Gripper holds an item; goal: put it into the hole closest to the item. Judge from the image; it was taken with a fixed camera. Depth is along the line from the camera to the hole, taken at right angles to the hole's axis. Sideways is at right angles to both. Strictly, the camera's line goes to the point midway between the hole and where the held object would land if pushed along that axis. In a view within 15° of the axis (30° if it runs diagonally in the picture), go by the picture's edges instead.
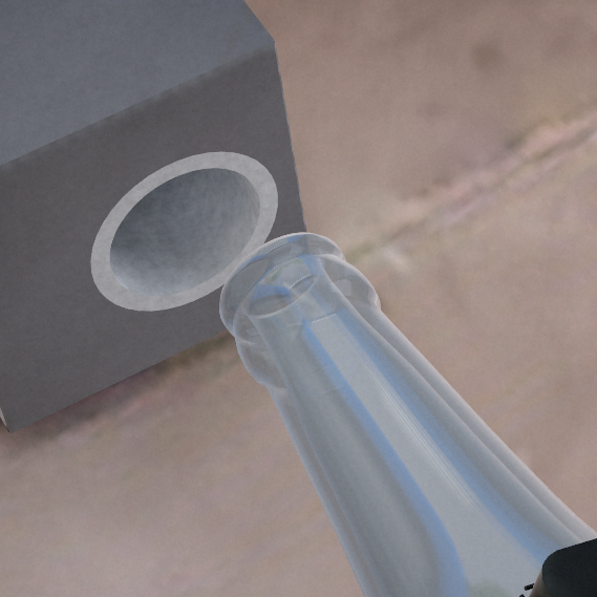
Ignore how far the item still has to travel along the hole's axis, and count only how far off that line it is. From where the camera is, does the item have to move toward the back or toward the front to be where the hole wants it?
back
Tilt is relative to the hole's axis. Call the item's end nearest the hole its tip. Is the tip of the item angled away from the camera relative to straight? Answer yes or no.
no
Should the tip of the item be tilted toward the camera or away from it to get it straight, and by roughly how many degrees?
Away from the camera, 3°
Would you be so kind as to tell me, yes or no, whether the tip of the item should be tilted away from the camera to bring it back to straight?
Yes
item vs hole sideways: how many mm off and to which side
10.0 mm, right
